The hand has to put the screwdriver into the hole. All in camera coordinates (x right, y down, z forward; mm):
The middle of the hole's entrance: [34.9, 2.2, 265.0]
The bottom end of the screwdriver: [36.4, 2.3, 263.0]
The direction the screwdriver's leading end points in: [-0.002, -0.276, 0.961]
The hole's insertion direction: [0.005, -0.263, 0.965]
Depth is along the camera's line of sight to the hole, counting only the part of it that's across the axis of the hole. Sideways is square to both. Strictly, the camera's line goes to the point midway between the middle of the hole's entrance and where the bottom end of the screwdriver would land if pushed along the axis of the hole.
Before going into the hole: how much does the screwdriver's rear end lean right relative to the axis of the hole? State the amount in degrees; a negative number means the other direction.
0.0

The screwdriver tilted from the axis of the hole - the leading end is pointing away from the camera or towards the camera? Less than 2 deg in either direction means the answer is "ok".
ok

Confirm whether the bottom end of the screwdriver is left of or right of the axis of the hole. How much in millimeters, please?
Right, 1.6 mm
